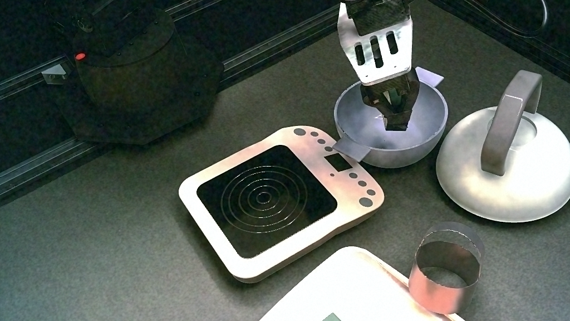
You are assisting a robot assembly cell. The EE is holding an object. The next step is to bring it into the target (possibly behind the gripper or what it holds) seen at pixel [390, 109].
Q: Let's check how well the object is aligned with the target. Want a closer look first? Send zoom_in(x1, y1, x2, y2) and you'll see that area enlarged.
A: zoom_in(280, 0, 500, 220)
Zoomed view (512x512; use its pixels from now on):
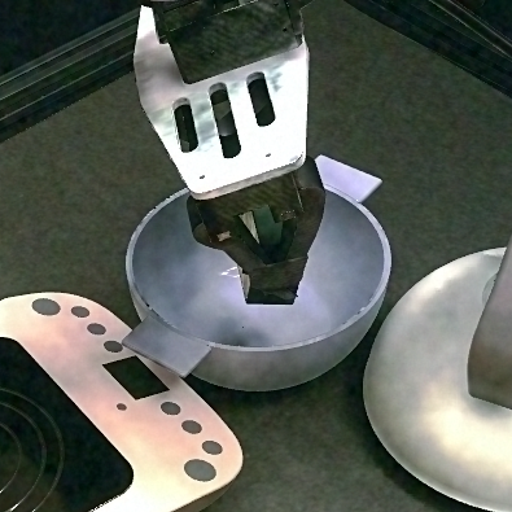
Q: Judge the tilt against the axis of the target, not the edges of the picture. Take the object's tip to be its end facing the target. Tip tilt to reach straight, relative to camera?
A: 2° away from the camera.
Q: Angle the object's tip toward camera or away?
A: away
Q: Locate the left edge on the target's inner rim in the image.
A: (131,256)
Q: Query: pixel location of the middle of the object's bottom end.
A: (263,278)
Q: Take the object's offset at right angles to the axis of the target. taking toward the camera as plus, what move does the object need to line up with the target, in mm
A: -18.5 mm
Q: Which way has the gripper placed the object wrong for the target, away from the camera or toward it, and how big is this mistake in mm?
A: Toward the camera, 18.5 mm.
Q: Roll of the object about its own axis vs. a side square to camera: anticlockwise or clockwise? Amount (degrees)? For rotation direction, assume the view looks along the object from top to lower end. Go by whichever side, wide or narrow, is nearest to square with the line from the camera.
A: 19° anticlockwise
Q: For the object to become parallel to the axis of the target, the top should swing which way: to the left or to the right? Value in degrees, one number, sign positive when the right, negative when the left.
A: -10
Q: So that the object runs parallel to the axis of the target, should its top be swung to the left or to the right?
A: left
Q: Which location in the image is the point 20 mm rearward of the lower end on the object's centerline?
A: (271,245)
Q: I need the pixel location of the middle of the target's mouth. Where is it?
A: (256,255)
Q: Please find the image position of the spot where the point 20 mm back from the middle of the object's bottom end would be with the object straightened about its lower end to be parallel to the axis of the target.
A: (263,246)
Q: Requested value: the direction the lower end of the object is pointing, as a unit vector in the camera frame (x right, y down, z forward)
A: [-0.06, 0.69, 0.72]
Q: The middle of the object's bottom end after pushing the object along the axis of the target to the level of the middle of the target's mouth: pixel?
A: (263,282)
